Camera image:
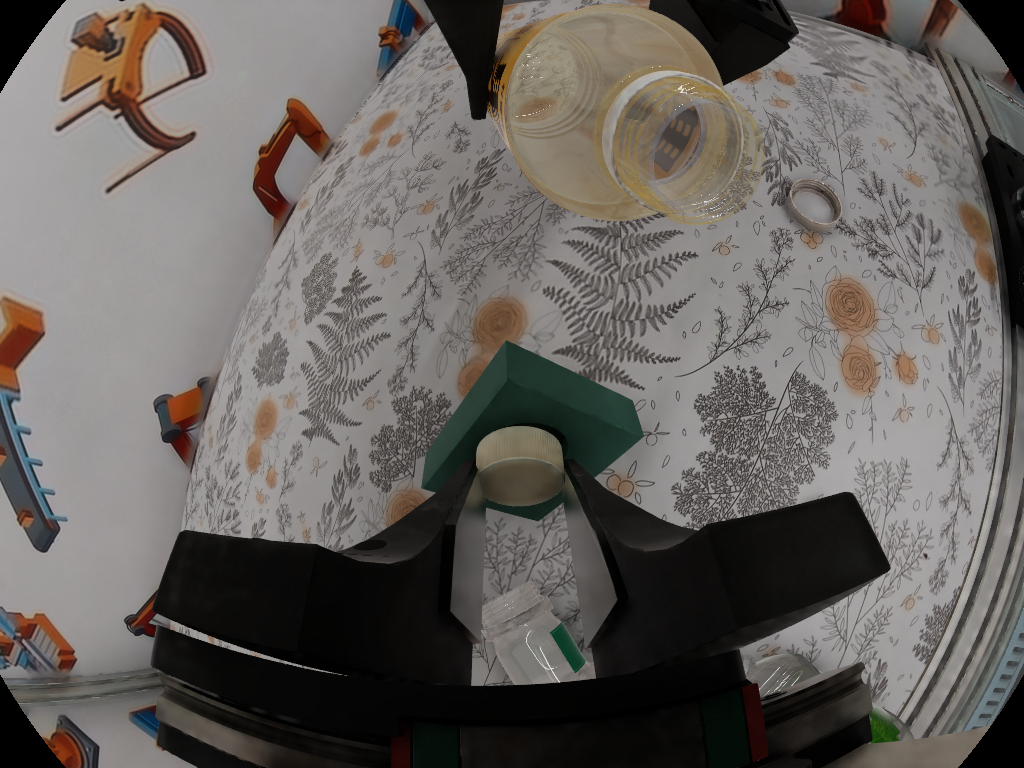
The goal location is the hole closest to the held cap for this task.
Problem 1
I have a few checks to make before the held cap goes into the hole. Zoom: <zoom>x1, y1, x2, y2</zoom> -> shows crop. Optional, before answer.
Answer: <zoom>410, 380, 590, 560</zoom>
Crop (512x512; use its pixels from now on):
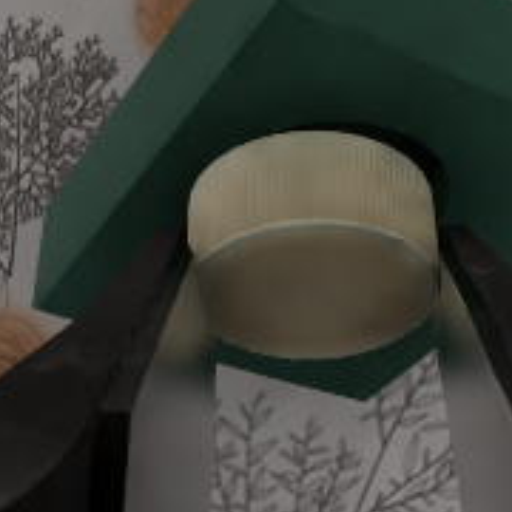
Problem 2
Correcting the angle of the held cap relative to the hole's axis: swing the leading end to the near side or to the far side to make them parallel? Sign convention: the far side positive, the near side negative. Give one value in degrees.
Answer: 0
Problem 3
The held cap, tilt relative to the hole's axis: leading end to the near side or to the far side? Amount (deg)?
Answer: 0°
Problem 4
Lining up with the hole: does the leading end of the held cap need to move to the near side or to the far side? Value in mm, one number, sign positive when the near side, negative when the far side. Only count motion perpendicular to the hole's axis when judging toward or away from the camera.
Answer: -4
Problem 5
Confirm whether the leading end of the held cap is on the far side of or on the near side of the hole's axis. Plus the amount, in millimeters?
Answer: Near side, 4 mm
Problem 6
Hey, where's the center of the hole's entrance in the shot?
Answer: x=331, y=201
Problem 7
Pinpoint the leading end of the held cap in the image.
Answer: x=310, y=209
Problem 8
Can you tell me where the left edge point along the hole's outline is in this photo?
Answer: x=212, y=207
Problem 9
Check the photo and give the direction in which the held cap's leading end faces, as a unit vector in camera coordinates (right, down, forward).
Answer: [-0.01, -0.68, 0.73]
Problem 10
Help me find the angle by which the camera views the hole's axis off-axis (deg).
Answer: 52°
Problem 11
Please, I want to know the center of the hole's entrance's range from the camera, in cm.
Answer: 15.1 cm
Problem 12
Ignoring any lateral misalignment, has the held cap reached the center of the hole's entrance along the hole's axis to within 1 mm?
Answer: No
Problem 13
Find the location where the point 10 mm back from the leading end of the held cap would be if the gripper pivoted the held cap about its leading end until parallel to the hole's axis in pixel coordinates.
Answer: x=313, y=275
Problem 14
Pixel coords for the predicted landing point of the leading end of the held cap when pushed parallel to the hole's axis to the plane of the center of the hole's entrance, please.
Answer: x=309, y=181
